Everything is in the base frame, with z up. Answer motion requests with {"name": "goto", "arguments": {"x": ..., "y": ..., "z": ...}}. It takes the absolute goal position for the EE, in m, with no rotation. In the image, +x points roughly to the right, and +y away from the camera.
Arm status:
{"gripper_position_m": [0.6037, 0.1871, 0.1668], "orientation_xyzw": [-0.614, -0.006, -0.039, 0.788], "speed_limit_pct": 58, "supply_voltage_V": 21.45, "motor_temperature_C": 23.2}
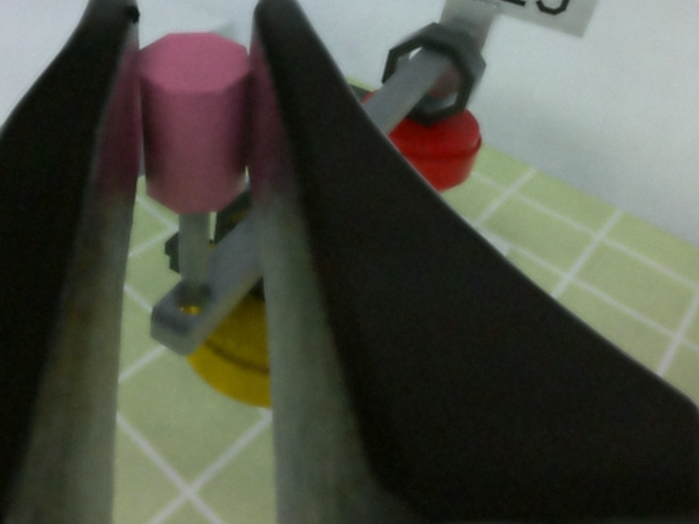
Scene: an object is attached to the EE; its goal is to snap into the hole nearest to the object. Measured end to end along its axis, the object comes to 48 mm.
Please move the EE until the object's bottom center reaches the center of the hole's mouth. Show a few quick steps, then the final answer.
Now at [0.6037, 0.1871, 0.1668]
Move by [-0.0001, -0.0007, -0.0020]
x: 0.6037 - 0.0001 = 0.6036
y: 0.1871 - 0.0007 = 0.1864
z: 0.1668 - 0.0020 = 0.1648
Answer: {"name": "goto", "arguments": {"x": 0.6036, "y": 0.1864, "z": 0.1648}}
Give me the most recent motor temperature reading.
23.2 C
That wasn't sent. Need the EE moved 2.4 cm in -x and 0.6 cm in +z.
{"name": "goto", "arguments": {"x": 0.5797, "y": 0.1871, "z": 0.1728}}
